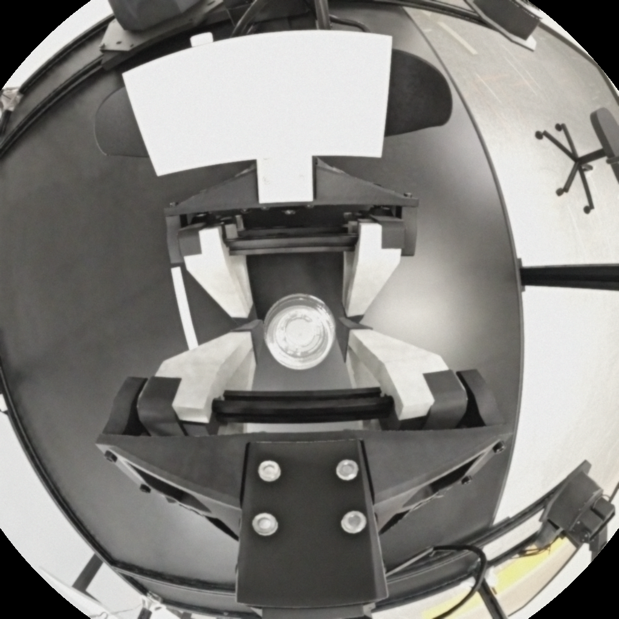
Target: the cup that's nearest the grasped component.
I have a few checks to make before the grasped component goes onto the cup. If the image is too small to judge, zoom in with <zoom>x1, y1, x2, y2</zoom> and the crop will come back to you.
<zoom>240, 250, 390, 400</zoom>
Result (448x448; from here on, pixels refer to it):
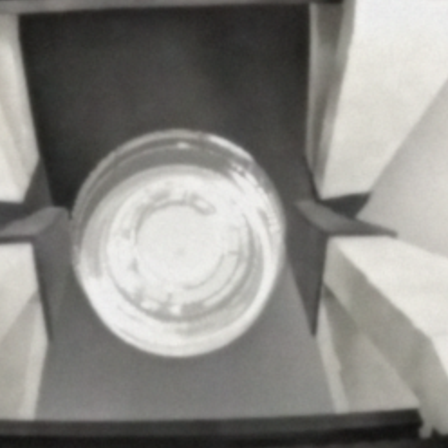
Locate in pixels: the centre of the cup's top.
(178, 264)
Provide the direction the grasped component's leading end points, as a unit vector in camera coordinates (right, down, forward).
[-0.04, -0.17, 0.99]
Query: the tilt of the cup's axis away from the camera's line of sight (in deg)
12.0
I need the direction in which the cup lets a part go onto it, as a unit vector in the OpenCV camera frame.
[-0.02, -0.10, 1.00]
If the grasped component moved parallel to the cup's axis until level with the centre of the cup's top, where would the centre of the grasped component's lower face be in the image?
(178, 237)
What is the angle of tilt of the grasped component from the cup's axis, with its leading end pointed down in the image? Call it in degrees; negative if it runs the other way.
-3.9
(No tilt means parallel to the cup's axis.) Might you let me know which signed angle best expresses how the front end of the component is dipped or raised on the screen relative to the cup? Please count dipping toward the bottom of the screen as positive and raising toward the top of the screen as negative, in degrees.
-3.9°
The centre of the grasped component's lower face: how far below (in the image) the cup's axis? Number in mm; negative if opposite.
-6
